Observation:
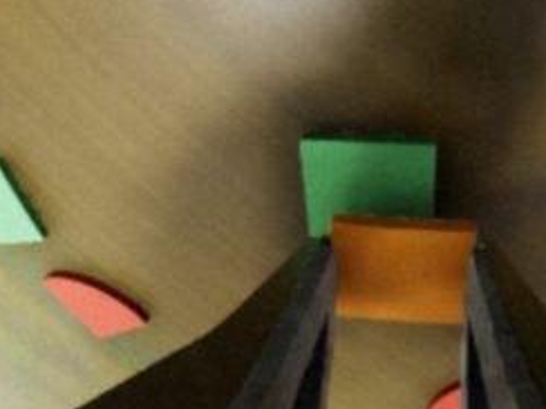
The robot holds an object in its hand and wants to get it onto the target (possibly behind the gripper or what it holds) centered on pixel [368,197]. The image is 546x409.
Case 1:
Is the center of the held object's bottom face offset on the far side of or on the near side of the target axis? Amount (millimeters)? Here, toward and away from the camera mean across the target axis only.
7.9 mm to the far side
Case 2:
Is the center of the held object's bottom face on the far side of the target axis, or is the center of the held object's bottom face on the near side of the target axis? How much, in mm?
7.9 mm to the far side
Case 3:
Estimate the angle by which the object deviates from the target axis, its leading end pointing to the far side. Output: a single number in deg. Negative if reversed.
-1
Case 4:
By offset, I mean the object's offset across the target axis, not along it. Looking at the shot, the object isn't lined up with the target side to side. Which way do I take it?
Left
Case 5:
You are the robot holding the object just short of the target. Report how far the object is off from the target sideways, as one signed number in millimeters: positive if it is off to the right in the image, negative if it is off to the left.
+8.1 mm
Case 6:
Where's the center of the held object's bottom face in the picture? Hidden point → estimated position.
[402, 266]
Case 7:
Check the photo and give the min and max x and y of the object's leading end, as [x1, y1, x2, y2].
[332, 211, 476, 311]
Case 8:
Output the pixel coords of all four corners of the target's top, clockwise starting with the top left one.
[298, 138], [436, 145], [431, 248], [309, 241]
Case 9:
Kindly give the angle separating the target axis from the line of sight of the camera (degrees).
39
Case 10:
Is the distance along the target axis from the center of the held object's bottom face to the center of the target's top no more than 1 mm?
No
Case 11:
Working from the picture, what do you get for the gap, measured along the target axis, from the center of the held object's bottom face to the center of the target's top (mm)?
9.2
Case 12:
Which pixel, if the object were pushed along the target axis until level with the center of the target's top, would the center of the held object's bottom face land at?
[405, 234]
